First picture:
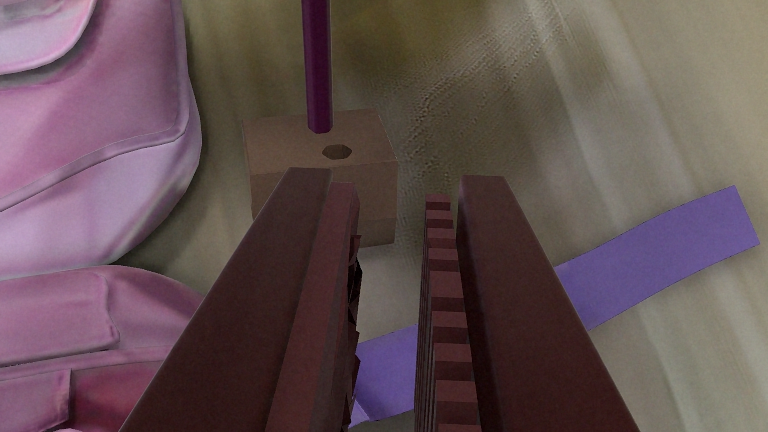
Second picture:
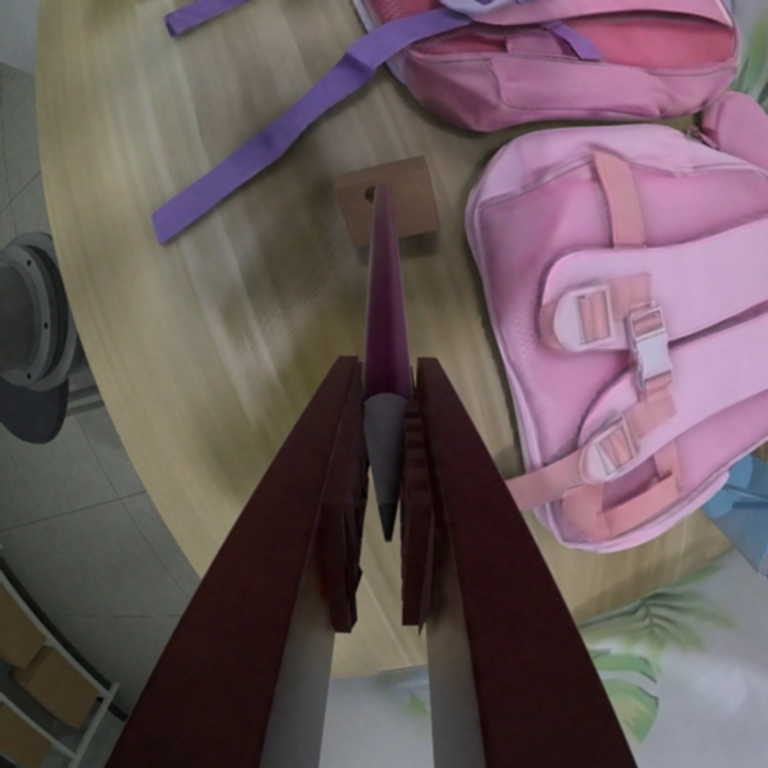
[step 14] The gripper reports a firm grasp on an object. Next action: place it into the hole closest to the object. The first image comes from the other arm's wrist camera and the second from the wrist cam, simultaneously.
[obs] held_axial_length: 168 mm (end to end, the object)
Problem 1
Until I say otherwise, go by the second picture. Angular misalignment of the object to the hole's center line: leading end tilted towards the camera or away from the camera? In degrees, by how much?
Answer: 9° away
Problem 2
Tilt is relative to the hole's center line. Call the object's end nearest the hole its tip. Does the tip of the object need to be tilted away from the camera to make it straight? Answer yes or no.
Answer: no
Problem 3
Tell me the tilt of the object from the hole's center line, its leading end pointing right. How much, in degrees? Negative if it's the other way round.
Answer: 1
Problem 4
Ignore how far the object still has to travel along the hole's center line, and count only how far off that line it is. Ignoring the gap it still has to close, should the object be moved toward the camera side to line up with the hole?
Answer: No
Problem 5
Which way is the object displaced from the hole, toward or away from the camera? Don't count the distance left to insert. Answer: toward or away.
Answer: toward
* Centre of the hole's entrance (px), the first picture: (336,151)
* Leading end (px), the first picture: (320,126)
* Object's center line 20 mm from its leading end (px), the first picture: (318,74)
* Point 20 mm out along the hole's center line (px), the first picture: (335,98)
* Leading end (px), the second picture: (383,190)
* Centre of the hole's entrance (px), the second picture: (374,194)
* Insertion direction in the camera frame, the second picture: [-0.02, -0.76, 0.65]
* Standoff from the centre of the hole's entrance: 13.7 mm
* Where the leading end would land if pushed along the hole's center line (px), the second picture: (382,181)
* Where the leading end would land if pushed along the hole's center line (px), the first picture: (321,163)
